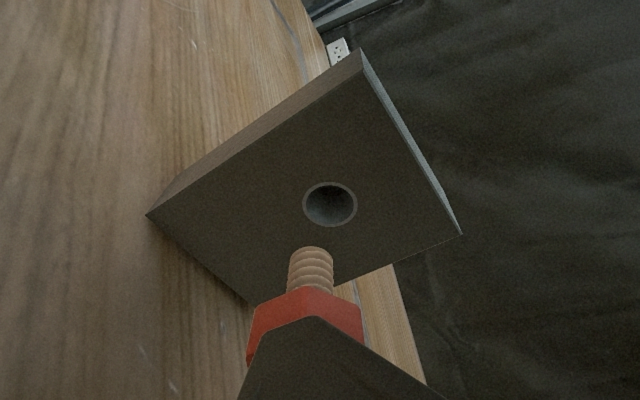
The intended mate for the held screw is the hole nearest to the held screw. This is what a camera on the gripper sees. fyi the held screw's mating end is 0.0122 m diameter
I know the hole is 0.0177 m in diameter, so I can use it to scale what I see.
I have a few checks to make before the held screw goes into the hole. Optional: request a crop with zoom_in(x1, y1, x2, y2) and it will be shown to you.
zoom_in(180, 100, 440, 360)
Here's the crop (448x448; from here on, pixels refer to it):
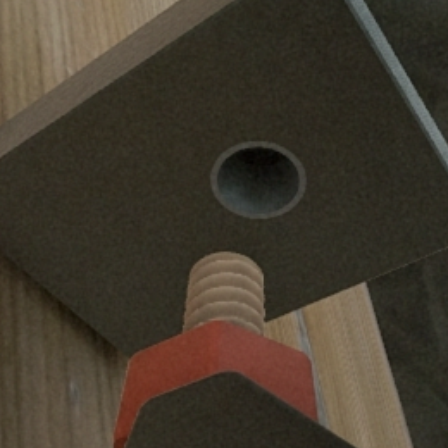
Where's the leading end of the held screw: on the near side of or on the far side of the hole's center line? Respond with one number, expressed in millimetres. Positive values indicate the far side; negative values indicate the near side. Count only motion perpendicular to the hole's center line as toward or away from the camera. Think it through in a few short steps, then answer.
Leading end at [226, 276], hole at [258, 181]
Gap along the axis ≈ 33.2 mm
Pushed straight in, it lands at [238, 163]
Its miss has a component of 16.4 px to the near side
Scale that way ≈ 3.84 px/mm
Offset = 16.4 / 3.84 = 4.3 mm
Final answer: -4.3
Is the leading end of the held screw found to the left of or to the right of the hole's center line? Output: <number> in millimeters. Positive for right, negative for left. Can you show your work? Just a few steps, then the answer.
Leading end at [226, 276], hole at [258, 181]
Gap along the axis ≈ 33.2 mm
Pushed straight in, it lands at [238, 163]
Its miss has a component of 20.7 px left
Scale that way ≈ 4.69 px/mm
Offset = 20.7 / 4.69 = 4.4 mm
Final answer: -4.4
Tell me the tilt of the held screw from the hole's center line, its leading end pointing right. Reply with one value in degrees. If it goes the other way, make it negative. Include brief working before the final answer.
Leading end at [226, 276]
10 mm back along its center line: [224, 322]
If it were straight, that would be at [221, 324]
The difference has a component of 3.1 px right
At about 6.66 px/mm, that's 3.1 / 6.66 = 0.5 mm
Its rear end leans asin(0.5 / 10) = 3° that way, so its leading end points left
Final answer: -3
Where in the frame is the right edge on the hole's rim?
[299, 185]
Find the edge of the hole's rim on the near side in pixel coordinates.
[261, 147]
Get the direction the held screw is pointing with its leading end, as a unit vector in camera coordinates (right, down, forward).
[0.01, -0.53, 0.85]
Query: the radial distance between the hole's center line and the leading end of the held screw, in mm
6.1
